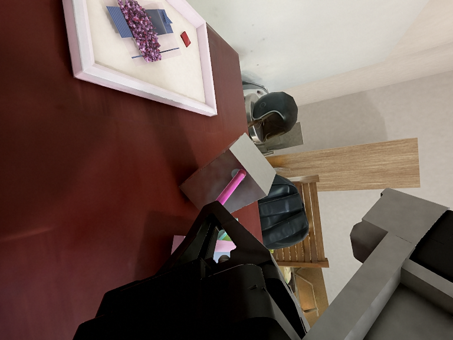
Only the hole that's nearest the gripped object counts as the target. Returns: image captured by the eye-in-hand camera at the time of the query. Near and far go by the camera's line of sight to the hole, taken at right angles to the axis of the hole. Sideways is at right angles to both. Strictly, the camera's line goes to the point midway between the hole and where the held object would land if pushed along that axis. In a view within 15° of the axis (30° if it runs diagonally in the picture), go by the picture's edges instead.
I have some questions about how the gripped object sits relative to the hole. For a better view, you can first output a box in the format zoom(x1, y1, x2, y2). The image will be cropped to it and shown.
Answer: zoom(180, 110, 280, 210)
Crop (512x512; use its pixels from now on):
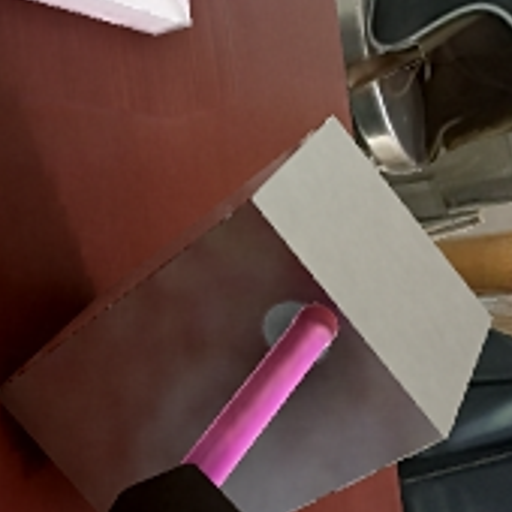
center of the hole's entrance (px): (296, 333)
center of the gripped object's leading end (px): (323, 316)
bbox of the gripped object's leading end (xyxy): [304, 299, 341, 332]
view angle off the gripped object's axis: 56°
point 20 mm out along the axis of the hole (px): (257, 389)
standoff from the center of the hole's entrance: 1.3 mm
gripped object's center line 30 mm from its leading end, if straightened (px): (263, 405)
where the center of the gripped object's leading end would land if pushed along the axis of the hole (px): (325, 312)

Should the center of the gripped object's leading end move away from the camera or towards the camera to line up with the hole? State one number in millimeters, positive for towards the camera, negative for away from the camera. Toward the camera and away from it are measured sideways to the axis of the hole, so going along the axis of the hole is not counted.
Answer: -7.5

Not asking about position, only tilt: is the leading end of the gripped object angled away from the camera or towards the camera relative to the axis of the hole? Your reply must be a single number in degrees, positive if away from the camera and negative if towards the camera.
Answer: -22

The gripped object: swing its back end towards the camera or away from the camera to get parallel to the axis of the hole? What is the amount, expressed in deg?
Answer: towards, 22°

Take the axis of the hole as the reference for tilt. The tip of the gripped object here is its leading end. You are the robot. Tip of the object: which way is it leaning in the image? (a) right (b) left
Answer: a

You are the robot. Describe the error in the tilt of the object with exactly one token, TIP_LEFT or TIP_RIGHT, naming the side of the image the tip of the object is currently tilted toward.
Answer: TIP_RIGHT
